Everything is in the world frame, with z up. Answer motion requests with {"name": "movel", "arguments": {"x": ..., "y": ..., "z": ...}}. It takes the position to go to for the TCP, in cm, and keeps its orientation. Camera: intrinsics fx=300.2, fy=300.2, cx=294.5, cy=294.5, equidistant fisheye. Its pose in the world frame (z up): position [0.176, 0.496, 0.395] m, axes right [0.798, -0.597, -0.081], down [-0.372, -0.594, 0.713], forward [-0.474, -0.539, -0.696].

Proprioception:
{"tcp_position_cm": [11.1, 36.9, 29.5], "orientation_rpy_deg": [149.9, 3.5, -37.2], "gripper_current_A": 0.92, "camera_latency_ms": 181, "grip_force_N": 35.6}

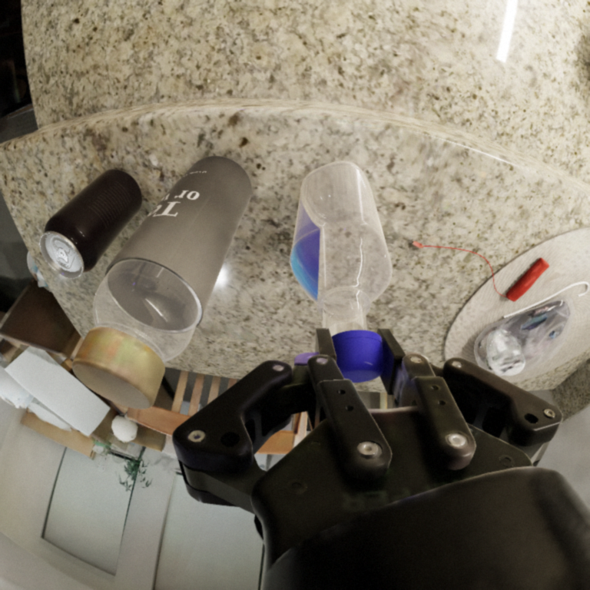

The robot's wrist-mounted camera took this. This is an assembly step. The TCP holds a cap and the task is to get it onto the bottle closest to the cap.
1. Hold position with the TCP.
{"name": "movel", "arguments": {"x": 11.1, "y": 36.9, "z": 29.5}}
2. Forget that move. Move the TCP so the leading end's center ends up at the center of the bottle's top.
{"name": "movel", "arguments": {"x": 10.6, "y": 37.1, "z": 29.0}}
